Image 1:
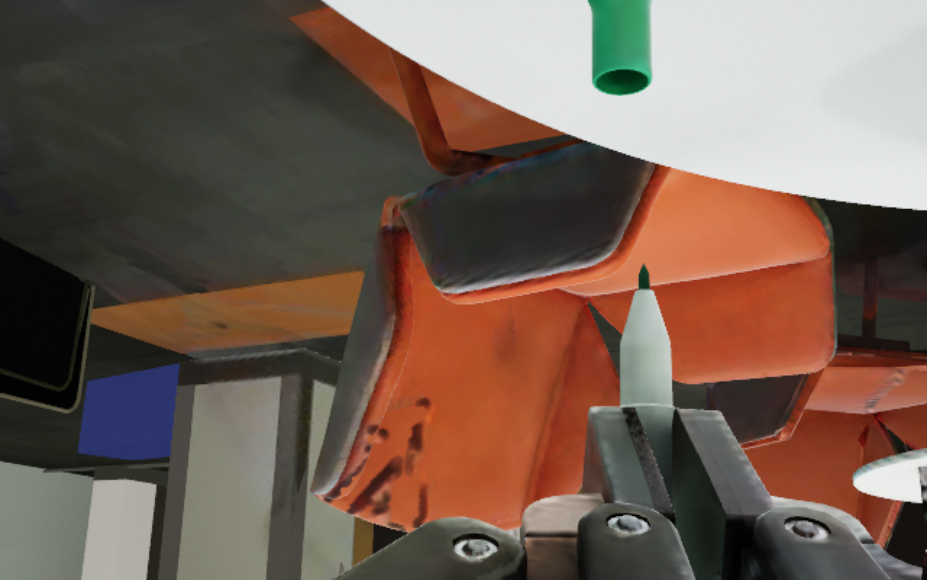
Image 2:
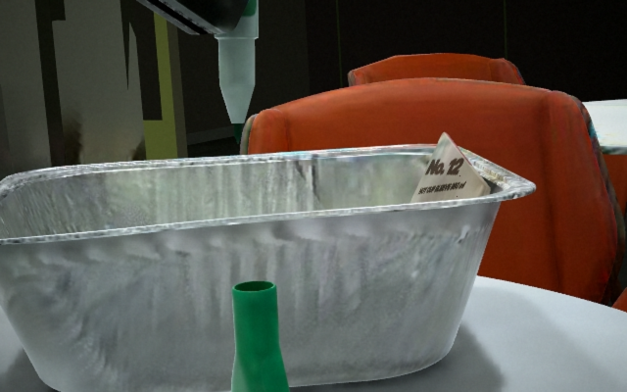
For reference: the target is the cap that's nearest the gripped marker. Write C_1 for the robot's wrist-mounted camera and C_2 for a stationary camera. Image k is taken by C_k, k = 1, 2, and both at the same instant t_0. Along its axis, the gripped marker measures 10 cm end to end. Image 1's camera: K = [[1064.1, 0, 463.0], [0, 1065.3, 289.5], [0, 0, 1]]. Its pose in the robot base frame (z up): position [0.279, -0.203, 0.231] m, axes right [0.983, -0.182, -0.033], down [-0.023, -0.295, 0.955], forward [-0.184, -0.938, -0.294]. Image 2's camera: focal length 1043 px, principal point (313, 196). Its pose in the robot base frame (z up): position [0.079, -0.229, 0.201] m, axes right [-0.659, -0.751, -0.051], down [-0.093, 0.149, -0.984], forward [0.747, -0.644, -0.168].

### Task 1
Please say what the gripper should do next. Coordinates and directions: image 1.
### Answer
Tilt the gripped marker's tail end 3.4 degrees toward the camera, pivoting on its leading end. Shift the gripped marker 3 mm left. Then slide it straight in.
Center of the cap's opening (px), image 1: (622, 82)
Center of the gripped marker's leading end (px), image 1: (643, 262)
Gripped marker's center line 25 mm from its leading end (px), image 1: (646, 409)
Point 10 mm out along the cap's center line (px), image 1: (622, 133)
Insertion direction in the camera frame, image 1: [0.03, -0.96, 0.29]
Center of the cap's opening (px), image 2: (253, 286)
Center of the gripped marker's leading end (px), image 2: (238, 144)
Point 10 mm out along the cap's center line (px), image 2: (251, 245)
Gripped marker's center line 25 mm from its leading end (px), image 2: (236, 37)
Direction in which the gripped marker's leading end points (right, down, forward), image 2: [0.01, 0.99, 0.13]
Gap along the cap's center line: 34 mm
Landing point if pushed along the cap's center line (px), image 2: (247, 283)
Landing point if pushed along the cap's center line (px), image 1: (640, 82)

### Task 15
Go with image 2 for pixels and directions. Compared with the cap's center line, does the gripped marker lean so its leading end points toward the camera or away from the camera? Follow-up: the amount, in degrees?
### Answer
Toward, 2.0 degrees

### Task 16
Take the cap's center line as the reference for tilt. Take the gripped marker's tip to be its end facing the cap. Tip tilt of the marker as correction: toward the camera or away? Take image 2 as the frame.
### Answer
As correction, the tip should be tilted 2.0° away from the camera.

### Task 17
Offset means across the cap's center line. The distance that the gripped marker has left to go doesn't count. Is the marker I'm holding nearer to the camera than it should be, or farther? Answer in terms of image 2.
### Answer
It's farther than it should be.

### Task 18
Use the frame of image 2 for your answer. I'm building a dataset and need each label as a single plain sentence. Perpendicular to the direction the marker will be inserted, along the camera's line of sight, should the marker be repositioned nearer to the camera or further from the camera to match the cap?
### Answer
It should be repositioned nearer to the camera.
